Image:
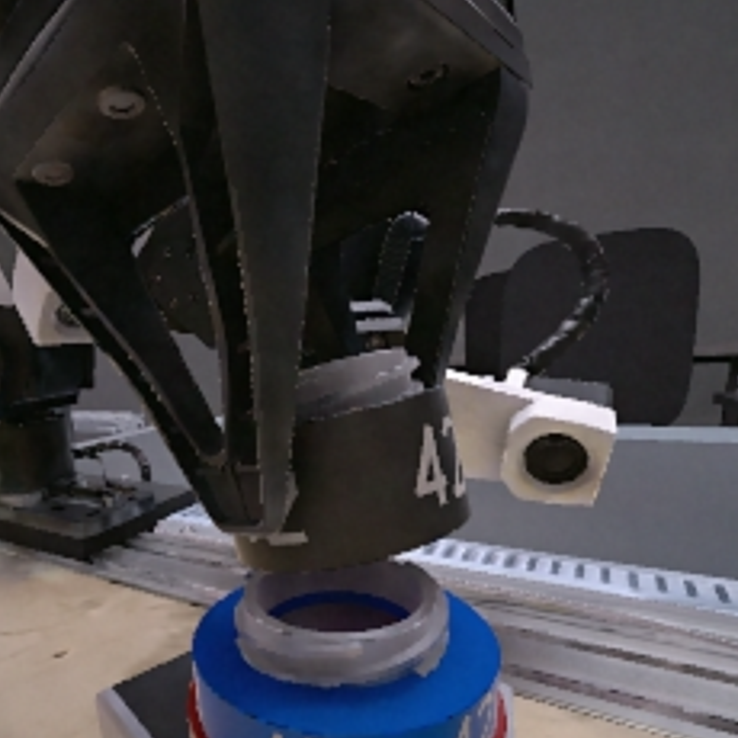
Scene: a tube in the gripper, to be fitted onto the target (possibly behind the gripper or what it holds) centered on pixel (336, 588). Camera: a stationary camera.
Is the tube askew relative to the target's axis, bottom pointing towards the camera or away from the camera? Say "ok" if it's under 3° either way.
towards
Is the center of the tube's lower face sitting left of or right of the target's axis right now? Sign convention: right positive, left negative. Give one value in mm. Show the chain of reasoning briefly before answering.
Bottom at (349, 532), target at (336, 588)
Gap along the axis ≈ 7.2 mm
Pushed straight on, it lands at (350, 562)
Its miss has a component of 14.4 px right
Scale that way ≈ 4.8 px/mm
Offset = 14.4 / 4.8 = 3.0 mm
=> 3.0
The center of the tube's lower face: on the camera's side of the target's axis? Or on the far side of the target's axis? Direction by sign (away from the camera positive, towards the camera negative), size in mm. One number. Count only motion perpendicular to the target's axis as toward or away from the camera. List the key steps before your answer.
Bottom at (349, 532), target at (336, 588)
Gap along the axis ≈ 7.2 mm
Pushed straight on, it lands at (350, 562)
Its miss has a component of 25.5 px away from the camera
Scale that way ≈ 2.06 px/mm
Offset = 25.5 / 2.06 = 12.4 mm
=> 12.4
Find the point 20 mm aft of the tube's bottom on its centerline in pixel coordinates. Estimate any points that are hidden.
(329, 443)
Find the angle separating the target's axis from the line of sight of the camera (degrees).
63
